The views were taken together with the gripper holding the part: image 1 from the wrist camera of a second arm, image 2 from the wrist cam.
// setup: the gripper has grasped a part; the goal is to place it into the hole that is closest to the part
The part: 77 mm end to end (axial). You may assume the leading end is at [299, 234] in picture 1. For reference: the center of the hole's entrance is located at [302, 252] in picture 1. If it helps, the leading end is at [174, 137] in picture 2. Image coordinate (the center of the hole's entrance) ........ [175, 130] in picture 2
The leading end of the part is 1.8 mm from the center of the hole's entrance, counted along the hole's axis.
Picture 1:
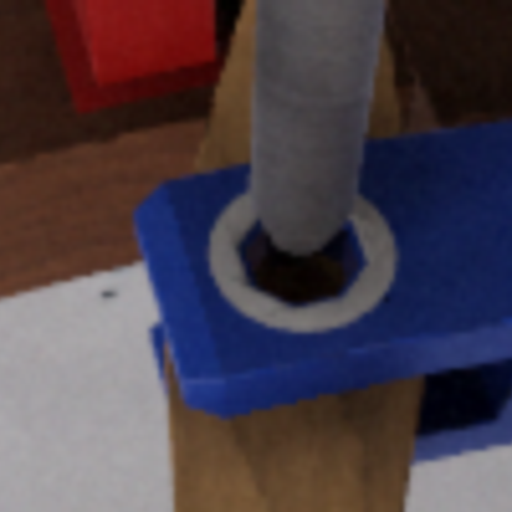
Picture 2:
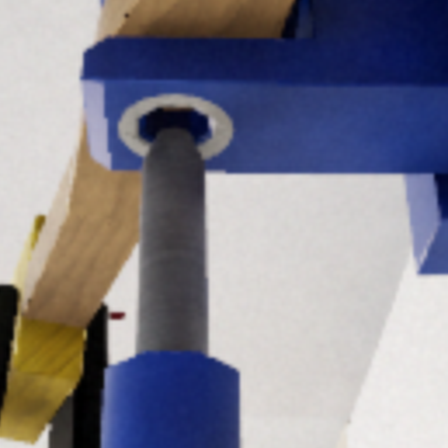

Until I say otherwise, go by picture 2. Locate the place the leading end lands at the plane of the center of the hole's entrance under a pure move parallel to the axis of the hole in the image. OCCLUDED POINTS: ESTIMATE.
[174, 126]
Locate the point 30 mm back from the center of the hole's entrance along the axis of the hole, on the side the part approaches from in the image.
[170, 341]
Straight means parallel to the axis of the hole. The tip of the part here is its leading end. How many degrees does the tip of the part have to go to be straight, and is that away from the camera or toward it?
4°, toward the camera
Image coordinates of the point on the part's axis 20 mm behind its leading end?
[173, 269]
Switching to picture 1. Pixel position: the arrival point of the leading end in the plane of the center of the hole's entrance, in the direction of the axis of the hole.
[297, 245]
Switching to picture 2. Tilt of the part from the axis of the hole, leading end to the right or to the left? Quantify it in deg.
1 deg left
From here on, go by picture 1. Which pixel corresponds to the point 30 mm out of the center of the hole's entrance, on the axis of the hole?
[330, 16]
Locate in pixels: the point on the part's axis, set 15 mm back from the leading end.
[310, 115]
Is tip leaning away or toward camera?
toward
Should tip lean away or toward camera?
away
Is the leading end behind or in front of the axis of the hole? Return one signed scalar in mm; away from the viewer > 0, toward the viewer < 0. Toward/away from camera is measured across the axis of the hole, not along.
0.7
